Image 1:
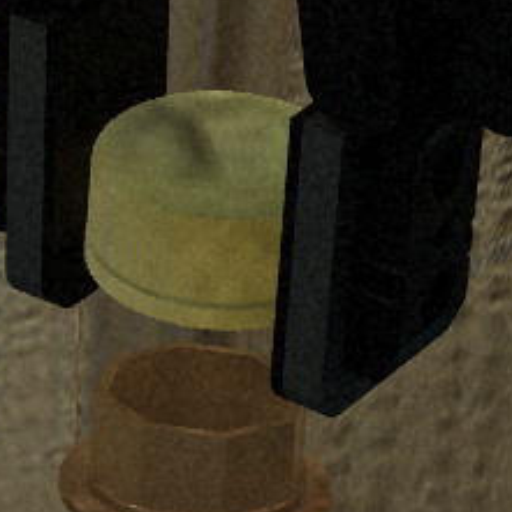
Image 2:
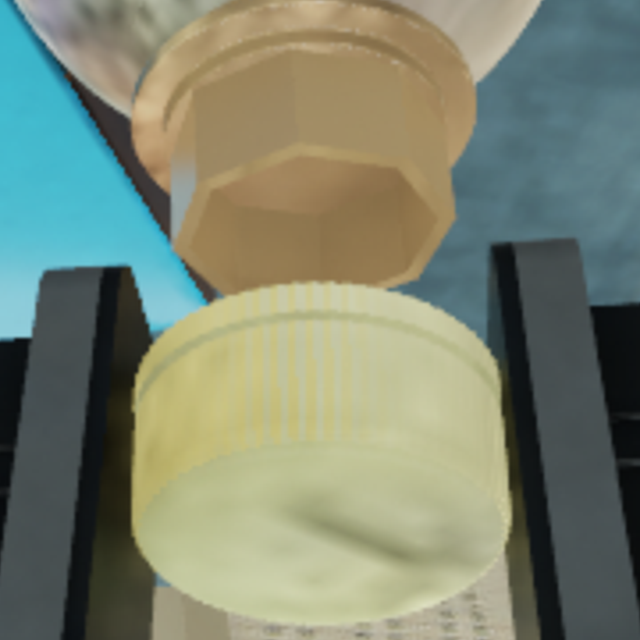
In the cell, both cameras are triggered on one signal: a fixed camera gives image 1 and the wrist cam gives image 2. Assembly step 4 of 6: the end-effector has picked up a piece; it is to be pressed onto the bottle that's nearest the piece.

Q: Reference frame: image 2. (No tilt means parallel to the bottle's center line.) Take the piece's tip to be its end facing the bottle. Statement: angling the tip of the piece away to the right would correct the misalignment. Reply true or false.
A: false
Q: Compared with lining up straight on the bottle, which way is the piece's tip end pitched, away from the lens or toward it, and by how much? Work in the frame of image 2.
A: Away from the lens, 6°
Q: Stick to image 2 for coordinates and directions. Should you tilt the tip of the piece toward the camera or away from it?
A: toward
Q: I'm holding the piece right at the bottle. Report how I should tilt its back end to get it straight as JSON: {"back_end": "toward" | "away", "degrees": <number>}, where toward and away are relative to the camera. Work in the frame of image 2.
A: {"back_end": "away", "degrees": 6}
